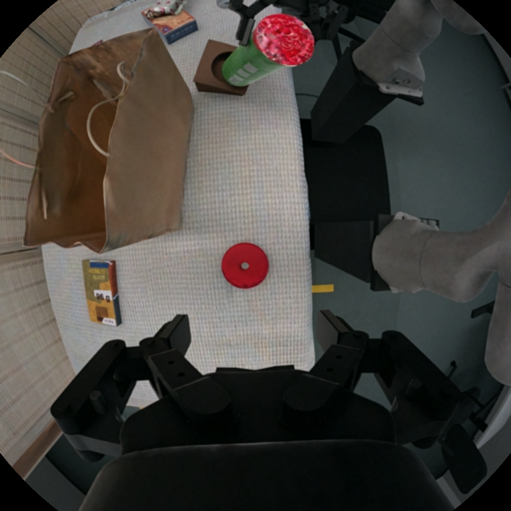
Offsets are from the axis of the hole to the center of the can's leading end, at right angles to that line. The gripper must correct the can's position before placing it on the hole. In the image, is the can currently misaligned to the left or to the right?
To the right
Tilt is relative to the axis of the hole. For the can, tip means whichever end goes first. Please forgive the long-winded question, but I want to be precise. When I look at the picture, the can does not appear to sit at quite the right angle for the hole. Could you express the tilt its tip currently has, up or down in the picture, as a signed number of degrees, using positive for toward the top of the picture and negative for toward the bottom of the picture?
-7°
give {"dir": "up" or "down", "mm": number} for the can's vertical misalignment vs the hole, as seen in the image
{"dir": "down", "mm": 10.0}
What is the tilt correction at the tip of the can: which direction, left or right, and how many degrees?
Right, 8°
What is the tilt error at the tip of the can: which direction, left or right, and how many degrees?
Left, 8°
